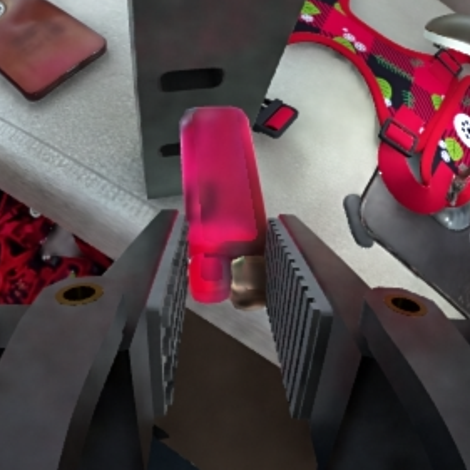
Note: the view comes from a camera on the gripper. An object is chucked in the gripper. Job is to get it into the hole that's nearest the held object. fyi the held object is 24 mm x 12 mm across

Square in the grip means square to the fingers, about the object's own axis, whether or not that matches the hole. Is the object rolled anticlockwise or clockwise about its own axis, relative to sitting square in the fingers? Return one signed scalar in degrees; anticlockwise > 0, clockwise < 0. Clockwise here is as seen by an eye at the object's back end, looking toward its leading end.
-1.2

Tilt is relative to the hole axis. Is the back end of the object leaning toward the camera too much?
Yes

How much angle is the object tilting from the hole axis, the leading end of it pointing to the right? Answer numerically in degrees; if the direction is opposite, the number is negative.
+4.3

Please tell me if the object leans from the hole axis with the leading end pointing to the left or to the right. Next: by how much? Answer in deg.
Right, 4.3°
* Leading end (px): x=212, y=114
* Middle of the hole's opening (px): x=191, y=79
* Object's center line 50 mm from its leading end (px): x=226, y=229
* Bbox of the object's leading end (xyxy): [184, 104, 239, 125]
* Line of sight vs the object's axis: 42.4°
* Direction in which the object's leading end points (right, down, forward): [-0.09, -0.95, 0.29]

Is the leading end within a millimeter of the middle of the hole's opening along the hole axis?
No
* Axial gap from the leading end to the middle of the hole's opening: 20.9 mm
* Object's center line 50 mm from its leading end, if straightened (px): x=241, y=241
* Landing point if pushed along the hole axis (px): x=202, y=73
